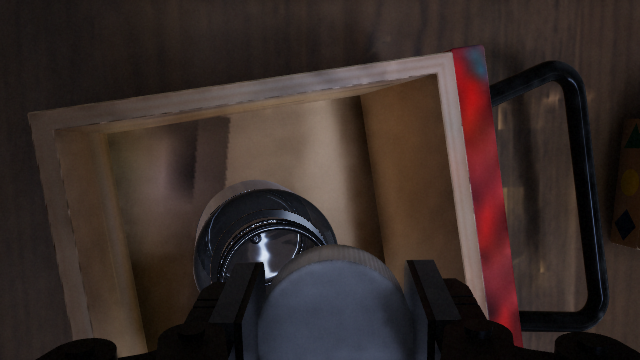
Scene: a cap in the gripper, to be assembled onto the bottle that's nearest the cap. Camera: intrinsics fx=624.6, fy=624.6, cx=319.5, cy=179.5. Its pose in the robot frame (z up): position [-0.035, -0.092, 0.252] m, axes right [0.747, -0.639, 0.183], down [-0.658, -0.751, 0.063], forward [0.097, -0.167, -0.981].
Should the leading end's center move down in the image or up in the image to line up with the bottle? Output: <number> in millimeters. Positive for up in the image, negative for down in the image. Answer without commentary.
6.1

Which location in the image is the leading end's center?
(334, 314)

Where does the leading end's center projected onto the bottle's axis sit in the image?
(284, 293)

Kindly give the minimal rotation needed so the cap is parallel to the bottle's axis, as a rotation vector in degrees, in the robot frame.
[7, 10, 0]

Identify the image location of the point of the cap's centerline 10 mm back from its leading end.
(335, 326)

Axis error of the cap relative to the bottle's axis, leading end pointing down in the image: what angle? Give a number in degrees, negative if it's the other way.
-1

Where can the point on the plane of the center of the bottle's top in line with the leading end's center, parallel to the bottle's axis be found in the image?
(325, 302)

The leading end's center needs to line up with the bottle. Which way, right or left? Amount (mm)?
13.1 mm left

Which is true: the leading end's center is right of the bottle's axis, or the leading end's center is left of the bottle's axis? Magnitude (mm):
13.1 mm right

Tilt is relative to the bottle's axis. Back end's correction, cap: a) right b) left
a

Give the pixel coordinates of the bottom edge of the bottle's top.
(278, 341)

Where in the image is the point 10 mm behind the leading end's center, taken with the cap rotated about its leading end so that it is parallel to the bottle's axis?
(343, 325)

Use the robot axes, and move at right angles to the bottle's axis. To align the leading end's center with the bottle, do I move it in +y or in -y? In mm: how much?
13.1 mm +y

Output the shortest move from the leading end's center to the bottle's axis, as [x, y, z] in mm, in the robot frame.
[-6.0, 13.1, 0.0]

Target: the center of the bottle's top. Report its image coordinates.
(278, 282)
